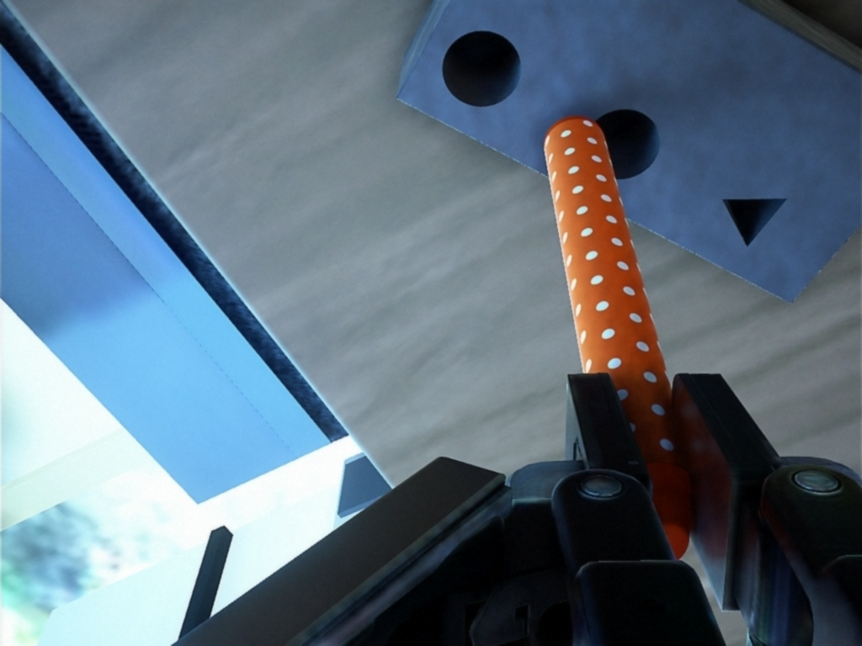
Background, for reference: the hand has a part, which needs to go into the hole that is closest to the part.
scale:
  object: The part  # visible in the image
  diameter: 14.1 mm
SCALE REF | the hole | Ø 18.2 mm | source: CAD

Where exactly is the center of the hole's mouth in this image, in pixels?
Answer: [621, 145]
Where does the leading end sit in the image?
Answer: [573, 140]
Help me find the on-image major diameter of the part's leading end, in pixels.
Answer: 60
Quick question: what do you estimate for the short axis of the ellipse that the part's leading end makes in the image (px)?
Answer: 51
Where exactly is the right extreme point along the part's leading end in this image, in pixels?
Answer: [602, 133]
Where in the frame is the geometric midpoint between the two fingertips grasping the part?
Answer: [638, 424]
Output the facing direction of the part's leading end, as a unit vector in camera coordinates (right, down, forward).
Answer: [-0.01, -0.65, 0.76]
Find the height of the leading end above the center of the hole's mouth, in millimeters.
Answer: 6
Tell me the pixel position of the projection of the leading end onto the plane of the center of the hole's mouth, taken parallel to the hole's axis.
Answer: [571, 129]
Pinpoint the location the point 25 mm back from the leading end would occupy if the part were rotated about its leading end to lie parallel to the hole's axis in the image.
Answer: [581, 189]
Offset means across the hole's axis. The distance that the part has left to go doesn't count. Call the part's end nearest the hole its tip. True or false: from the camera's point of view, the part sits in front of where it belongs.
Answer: True
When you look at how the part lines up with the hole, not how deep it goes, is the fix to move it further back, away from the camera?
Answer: Yes
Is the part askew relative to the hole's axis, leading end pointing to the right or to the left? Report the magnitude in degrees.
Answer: 1 degree left
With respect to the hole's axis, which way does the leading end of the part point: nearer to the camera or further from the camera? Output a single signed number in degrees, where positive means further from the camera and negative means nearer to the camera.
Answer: -7
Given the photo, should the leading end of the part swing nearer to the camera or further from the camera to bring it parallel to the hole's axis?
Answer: further
